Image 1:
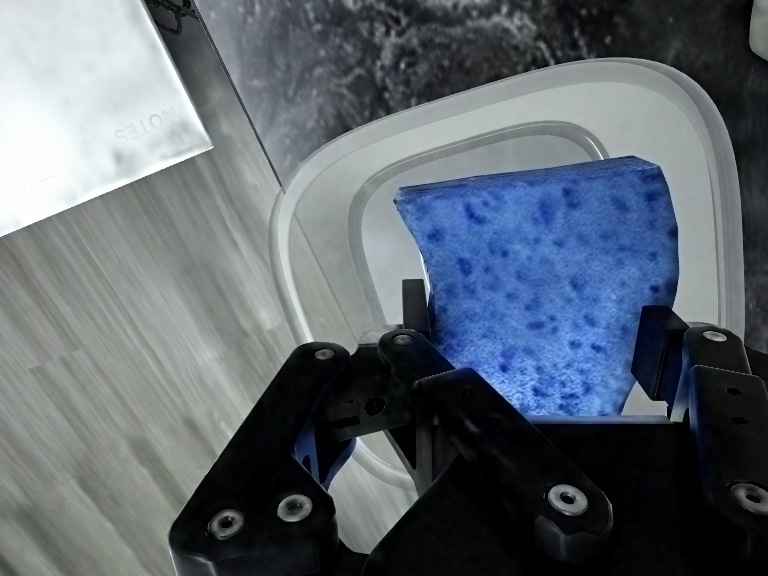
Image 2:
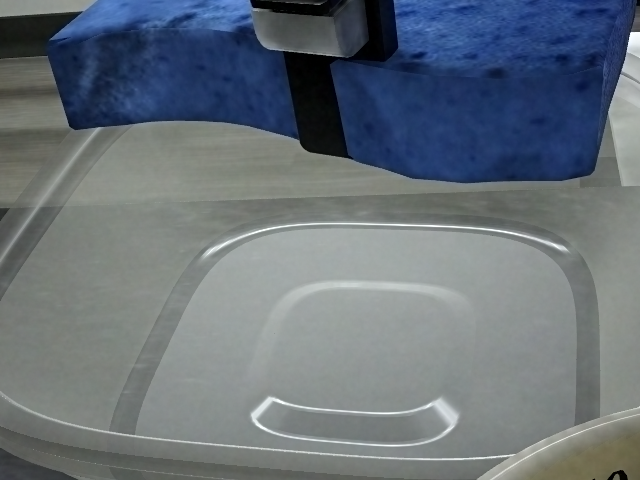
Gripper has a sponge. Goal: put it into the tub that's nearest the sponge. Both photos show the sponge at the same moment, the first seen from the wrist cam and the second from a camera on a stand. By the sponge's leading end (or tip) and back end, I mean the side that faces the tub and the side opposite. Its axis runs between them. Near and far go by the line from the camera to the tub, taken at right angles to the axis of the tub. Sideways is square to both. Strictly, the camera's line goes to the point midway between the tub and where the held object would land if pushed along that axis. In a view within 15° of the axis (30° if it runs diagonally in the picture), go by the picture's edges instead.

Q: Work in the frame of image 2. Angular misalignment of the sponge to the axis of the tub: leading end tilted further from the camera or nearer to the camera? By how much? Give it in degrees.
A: 1° nearer
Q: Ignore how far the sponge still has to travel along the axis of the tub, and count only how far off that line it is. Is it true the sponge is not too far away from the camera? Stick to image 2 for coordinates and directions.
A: Yes
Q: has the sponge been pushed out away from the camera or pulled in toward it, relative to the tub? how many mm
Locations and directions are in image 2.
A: pulled in toward the camera, 1.0 mm
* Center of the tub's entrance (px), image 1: [507, 314]
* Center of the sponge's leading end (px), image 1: [516, 339]
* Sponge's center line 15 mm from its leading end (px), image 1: [524, 363]
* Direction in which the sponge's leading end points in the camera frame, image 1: [0.06, -0.40, 0.91]
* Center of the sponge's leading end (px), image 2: [360, 75]
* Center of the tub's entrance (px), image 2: [342, 200]
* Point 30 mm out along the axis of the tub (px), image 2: [328, 96]
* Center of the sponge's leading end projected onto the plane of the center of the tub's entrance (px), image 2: [373, 198]
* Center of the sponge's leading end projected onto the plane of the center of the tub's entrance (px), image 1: [500, 297]
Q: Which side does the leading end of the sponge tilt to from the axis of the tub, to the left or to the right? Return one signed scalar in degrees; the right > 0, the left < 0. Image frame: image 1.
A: 1
